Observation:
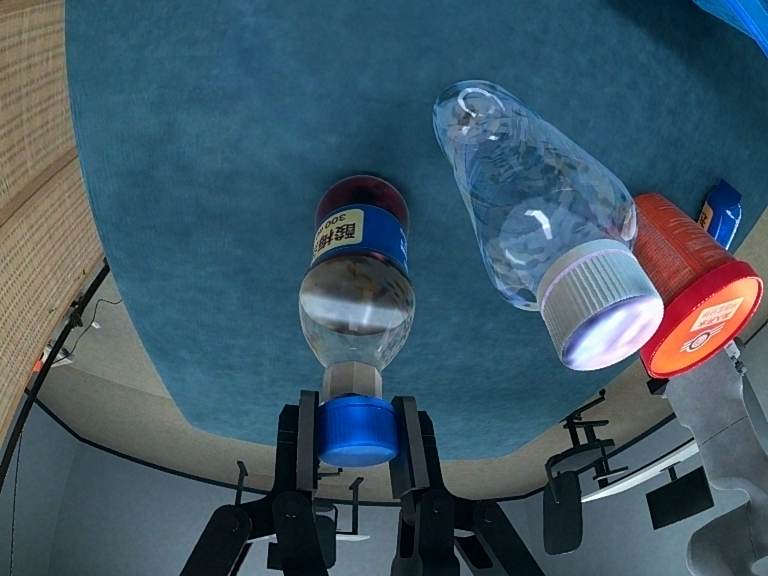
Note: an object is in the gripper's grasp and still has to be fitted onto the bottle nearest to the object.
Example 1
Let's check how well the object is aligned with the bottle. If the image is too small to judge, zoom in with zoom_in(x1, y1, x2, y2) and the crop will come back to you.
zoom_in(300, 340, 460, 500)
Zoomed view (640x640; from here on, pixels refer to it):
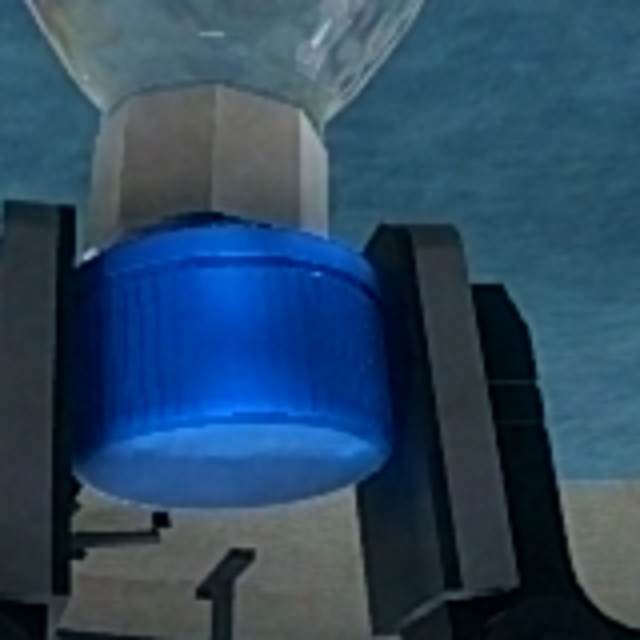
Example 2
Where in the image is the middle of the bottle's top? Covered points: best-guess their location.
(205, 266)
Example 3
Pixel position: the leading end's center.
(219, 296)
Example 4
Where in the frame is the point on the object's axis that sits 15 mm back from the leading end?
(229, 441)
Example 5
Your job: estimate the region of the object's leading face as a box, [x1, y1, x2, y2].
[59, 223, 376, 355]
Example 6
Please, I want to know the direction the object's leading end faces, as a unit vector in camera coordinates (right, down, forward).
[-0.10, -0.70, 0.71]
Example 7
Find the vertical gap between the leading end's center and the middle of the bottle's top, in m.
0.0070 m
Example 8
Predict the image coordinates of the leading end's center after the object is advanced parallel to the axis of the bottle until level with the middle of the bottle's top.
(221, 232)
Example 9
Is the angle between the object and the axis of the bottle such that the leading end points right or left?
Left
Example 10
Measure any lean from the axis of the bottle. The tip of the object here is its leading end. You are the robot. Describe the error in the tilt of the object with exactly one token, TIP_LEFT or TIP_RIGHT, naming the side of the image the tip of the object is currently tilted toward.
TIP_LEFT
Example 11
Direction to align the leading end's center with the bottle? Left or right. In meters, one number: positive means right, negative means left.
-0.0015
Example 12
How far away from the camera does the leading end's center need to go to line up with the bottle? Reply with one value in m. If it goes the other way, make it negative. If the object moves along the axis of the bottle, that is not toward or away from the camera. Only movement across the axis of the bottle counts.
+0.0079
